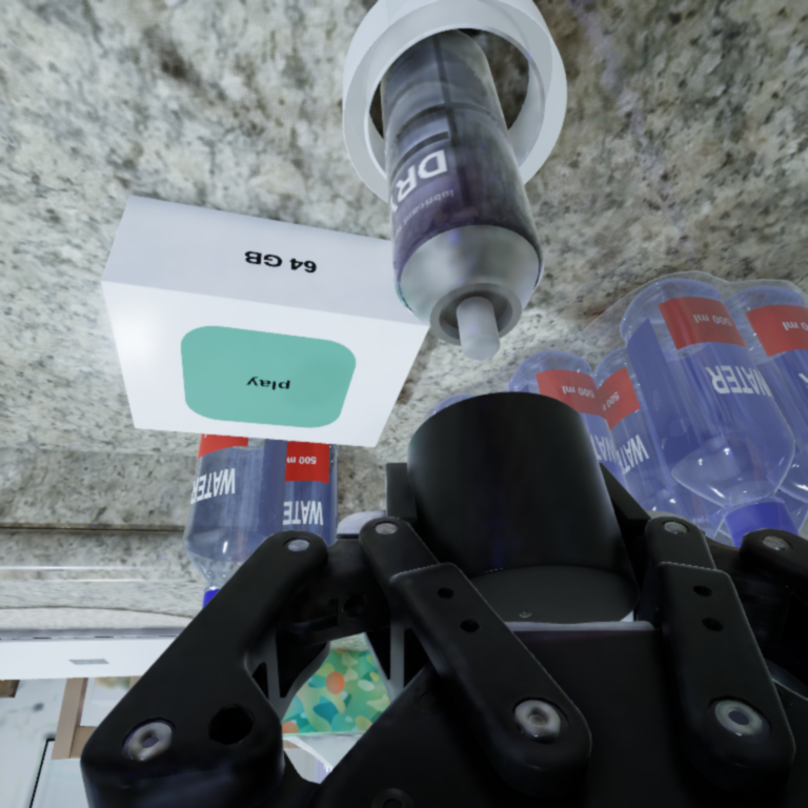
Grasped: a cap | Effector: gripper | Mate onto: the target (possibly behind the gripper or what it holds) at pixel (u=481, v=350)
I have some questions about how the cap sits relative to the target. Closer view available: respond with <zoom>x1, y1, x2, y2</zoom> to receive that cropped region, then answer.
<zoom>360, 330, 670, 640</zoom>
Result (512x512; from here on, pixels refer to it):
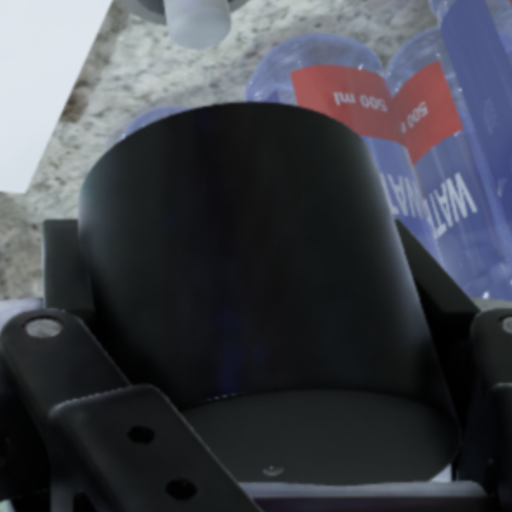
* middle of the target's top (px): [201, 33]
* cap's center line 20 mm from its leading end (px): [243, 303]
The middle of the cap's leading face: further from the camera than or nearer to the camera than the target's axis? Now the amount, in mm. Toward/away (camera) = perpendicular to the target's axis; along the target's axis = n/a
4.9 mm further
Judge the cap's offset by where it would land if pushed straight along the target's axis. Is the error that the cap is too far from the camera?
Yes
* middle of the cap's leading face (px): [225, 201]
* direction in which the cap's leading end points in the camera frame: [-0.04, -0.75, 0.66]
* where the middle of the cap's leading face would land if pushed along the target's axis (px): [199, 49]
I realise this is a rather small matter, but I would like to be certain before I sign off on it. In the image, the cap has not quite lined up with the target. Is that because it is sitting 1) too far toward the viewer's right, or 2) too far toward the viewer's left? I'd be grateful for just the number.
2
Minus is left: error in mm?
-0.9 mm
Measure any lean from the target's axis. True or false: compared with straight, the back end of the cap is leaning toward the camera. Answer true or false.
true
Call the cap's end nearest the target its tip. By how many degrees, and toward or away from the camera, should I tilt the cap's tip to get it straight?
8 degrees, toward the camera.
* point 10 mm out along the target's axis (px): [208, 76]
